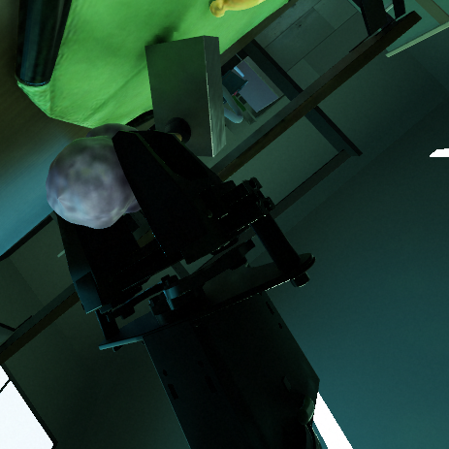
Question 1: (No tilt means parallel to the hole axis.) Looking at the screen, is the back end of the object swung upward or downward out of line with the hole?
upward
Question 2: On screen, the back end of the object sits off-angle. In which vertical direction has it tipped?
Up
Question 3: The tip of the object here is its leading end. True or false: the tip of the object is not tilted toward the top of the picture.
True
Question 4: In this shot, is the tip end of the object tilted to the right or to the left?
It's tilted to the right.
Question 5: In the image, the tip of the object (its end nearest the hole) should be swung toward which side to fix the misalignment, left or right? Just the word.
left
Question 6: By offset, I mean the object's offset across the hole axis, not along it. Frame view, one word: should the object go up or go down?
up
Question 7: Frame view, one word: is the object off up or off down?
down
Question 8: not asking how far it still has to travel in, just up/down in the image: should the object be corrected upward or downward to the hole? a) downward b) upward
b
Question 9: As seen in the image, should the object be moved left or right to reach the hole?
Left
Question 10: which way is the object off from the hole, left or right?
right
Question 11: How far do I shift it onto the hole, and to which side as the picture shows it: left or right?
1.7 mm to the left
